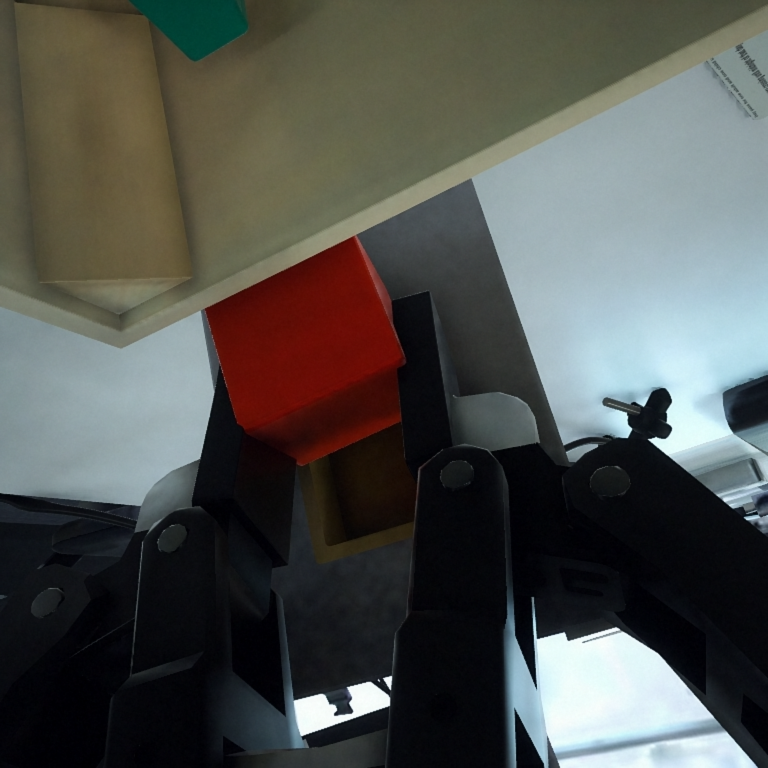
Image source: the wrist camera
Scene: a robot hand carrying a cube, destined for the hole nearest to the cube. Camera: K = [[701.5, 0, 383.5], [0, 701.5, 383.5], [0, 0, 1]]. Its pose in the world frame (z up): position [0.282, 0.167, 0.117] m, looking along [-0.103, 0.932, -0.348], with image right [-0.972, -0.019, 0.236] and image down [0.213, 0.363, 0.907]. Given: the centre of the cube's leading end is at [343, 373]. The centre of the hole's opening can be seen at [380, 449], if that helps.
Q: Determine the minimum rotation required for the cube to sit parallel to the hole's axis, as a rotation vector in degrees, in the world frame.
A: [-2, -1, -1]

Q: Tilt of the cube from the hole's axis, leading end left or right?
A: Right

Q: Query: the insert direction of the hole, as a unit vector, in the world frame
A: [-0.25, 0.97, 0.00]

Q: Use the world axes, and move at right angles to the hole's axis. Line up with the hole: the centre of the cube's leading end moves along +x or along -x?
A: -x

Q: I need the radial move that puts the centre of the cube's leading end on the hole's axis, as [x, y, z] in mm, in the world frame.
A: [-2.6, -0.7, 16.4]

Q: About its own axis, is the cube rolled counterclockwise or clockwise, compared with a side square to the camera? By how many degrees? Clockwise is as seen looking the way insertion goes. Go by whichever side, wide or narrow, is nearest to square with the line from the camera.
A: Clockwise, 20°

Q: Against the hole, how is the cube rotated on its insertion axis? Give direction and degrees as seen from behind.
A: Anticlockwise 7°

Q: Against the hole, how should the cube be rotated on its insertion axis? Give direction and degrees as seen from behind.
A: Clockwise 7°

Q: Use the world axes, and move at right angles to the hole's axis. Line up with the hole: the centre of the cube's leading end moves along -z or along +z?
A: +z

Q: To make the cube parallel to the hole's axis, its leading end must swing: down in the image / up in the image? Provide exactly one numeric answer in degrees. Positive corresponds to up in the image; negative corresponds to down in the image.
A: +2

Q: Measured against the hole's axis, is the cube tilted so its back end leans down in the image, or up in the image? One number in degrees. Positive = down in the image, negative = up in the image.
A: -2

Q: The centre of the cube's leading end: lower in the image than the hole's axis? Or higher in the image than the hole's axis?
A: Higher

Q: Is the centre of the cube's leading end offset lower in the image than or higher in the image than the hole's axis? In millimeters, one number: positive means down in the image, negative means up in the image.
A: -15.2

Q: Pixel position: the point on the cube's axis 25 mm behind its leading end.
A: [299, 324]

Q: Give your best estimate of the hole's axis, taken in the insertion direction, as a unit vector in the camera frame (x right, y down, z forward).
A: [0.22, 0.30, 0.93]

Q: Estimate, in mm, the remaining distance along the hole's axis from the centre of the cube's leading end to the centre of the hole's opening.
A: 5.1 mm

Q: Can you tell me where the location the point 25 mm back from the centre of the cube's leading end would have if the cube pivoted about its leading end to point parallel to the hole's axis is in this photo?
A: [303, 327]

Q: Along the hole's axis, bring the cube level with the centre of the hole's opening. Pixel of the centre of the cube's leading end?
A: [350, 380]

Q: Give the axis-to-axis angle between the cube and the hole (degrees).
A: 2°
